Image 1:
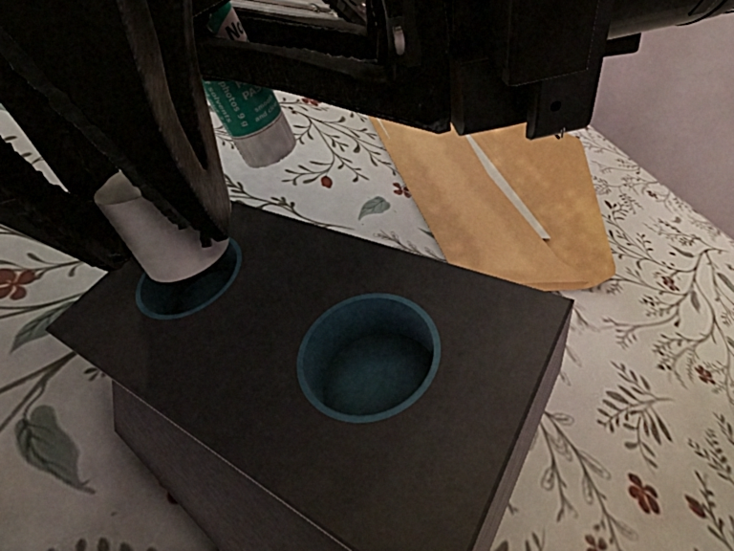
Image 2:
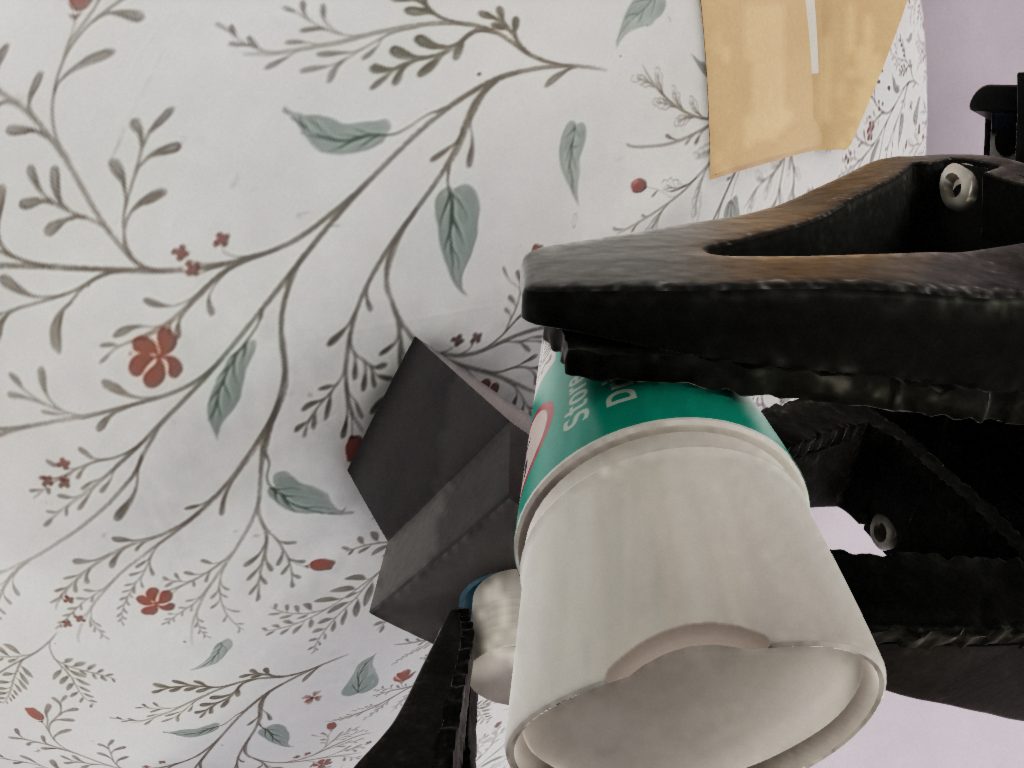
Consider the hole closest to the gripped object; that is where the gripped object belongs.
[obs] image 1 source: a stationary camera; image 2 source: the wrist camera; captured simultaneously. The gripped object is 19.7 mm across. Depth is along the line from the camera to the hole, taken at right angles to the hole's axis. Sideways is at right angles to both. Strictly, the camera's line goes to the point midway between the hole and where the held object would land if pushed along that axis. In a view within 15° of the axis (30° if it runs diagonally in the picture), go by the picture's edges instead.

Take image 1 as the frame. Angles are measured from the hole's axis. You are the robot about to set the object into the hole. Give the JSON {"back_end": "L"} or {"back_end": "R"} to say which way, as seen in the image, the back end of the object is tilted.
{"back_end": "R"}

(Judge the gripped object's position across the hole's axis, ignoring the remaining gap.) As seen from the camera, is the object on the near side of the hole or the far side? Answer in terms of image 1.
far

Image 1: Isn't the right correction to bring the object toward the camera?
Yes

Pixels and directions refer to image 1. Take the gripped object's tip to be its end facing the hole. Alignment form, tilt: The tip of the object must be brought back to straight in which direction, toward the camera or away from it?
The tip must be brought back 6° away from the camera.

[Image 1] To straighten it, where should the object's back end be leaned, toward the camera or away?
It should be leaned toward the camera.

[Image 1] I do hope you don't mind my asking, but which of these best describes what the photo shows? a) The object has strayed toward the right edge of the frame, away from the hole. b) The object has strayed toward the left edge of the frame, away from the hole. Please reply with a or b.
a

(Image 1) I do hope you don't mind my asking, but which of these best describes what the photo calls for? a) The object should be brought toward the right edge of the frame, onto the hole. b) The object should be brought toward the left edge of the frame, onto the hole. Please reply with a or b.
b

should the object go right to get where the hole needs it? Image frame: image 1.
no
